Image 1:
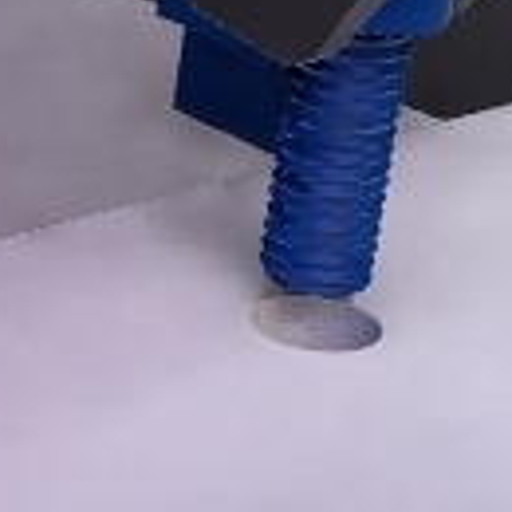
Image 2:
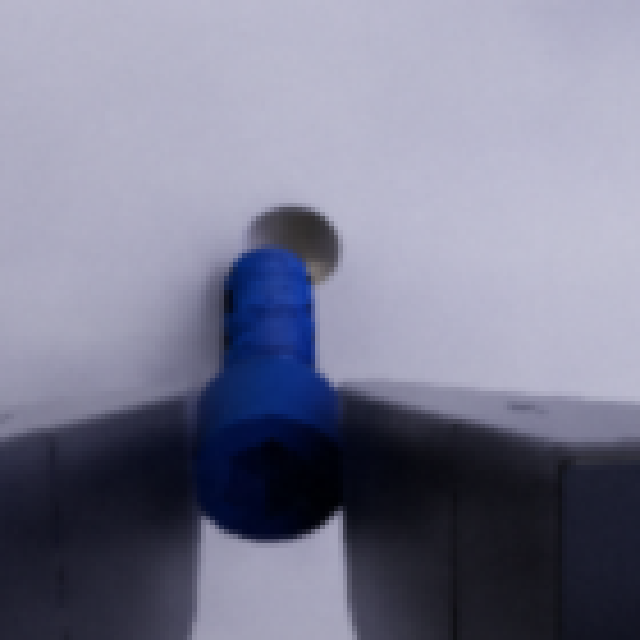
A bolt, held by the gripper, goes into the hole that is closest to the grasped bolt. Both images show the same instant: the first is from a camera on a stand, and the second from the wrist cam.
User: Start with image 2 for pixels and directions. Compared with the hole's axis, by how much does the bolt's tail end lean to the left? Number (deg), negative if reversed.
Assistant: -0.6
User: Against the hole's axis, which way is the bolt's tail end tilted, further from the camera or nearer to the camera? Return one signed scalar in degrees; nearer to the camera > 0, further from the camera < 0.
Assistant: 0.0
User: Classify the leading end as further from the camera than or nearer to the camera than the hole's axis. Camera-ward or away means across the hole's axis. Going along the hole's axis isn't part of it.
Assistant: Further
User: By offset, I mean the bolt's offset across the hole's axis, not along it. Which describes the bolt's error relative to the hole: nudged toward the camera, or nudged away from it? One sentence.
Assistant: It's nudged away from the camera.
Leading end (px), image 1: (315, 272)
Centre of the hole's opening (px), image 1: (317, 322)
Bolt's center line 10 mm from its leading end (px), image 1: (335, 145)
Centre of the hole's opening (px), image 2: (290, 250)
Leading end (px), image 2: (268, 284)
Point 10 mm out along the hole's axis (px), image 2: (290, 309)
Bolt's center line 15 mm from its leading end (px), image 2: (269, 380)
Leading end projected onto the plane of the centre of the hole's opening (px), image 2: (268, 269)
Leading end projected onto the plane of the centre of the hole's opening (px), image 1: (309, 304)
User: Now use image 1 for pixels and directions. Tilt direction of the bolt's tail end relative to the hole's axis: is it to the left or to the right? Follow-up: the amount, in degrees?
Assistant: Left, 0.3°
